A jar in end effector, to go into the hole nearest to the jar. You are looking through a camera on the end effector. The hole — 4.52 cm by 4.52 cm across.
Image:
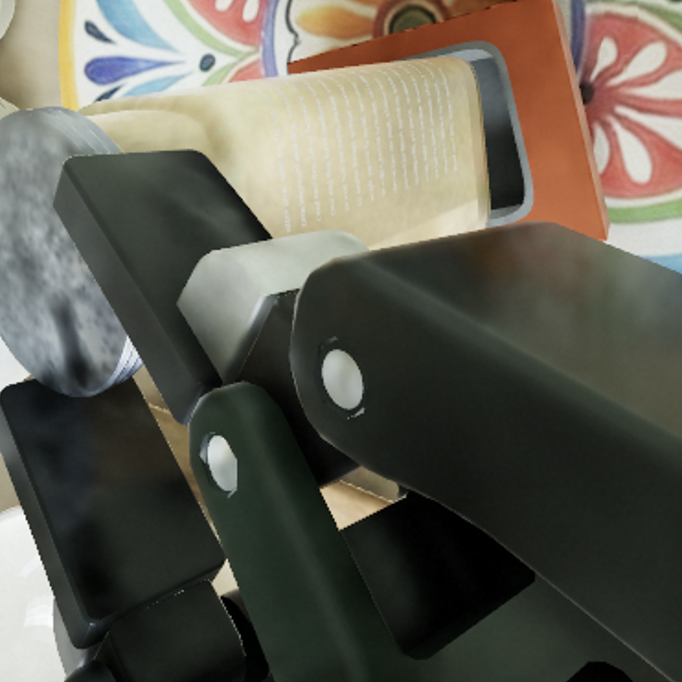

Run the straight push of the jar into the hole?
No. Swing the jar's rear end 16° to the right and 7° toward the top of the picture, pivoting on its leading end. Turn it 9° anticlockwise, as seen from its rear end. Then push it straight in.
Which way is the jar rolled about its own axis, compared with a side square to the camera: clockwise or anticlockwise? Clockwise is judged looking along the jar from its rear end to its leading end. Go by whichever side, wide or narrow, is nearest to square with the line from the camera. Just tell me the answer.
clockwise
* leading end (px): (407, 148)
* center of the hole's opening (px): (427, 145)
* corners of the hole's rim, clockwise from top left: (333, 83), (493, 42), (531, 213), (366, 240)
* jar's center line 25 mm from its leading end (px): (349, 165)
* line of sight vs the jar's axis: 32°
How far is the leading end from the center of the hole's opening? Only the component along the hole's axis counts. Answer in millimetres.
Hard to tell from nearly end-on: about 2 to 25 mm. A look from the side would settle it.
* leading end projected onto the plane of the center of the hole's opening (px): (426, 145)
